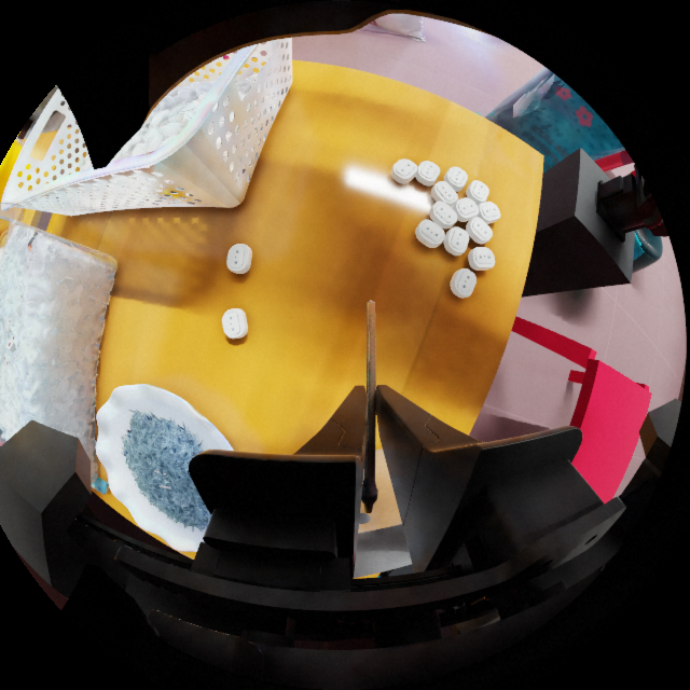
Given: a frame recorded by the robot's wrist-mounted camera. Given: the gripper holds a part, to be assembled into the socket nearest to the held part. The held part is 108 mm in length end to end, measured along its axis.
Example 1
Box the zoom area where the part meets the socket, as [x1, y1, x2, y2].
[310, 450, 420, 560]
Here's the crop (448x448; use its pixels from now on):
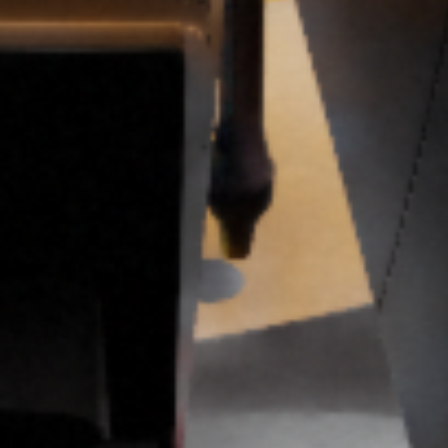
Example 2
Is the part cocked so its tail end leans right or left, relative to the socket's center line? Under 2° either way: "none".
none
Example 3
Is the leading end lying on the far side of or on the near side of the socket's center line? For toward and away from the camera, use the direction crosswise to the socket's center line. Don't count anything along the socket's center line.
far side
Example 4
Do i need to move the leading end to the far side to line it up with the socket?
no
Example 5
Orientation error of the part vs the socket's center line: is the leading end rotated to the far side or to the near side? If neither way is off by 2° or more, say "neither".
far side
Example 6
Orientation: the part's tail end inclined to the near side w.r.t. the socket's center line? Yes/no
yes
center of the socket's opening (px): (207, 280)
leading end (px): (235, 250)
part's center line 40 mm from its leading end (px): (243, 12)
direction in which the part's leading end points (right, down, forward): [0.02, 0.98, 0.21]
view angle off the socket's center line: 49°
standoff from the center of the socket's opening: 2.9 mm
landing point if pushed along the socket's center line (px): (235, 266)
